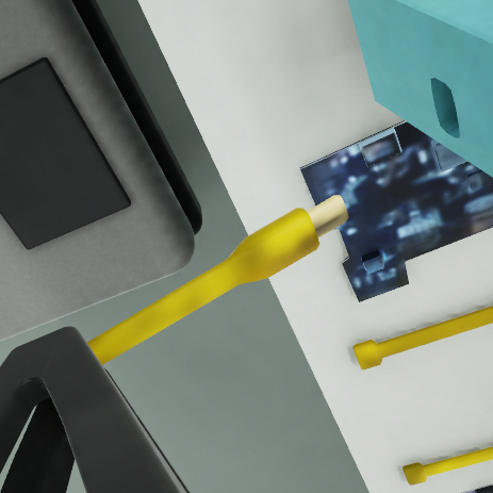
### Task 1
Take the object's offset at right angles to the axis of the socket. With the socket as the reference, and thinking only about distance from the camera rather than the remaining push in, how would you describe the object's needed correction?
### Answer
Closer to the camera
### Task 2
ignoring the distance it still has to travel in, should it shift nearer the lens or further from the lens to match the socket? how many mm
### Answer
nearer the lens, 4.8 mm
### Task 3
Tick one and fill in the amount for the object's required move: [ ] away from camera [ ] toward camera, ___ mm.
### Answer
Toward camera, 4.8 mm
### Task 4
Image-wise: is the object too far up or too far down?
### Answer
Too far down
